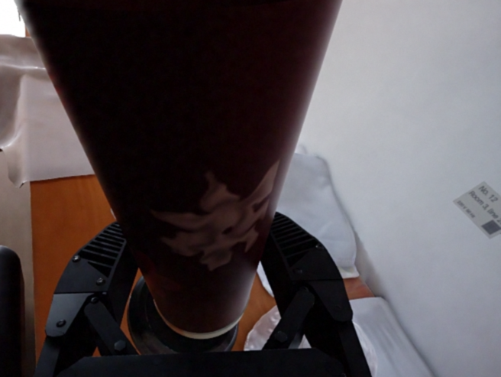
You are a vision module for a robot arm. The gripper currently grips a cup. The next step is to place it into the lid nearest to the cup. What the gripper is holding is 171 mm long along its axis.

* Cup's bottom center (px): (202, 293)
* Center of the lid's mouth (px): (190, 306)
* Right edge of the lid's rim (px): (232, 312)
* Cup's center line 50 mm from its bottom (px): (199, 250)
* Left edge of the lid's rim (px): (145, 298)
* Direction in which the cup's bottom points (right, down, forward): [0.02, 0.69, 0.73]
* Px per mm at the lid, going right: 1.2
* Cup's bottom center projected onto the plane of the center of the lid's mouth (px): (190, 306)
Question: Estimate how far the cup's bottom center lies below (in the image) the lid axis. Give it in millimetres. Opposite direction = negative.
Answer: 0.4
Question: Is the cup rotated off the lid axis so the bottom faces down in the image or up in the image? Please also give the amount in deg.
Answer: Down, 4°
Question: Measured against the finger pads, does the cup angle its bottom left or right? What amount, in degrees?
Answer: 0°
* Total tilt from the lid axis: 24°
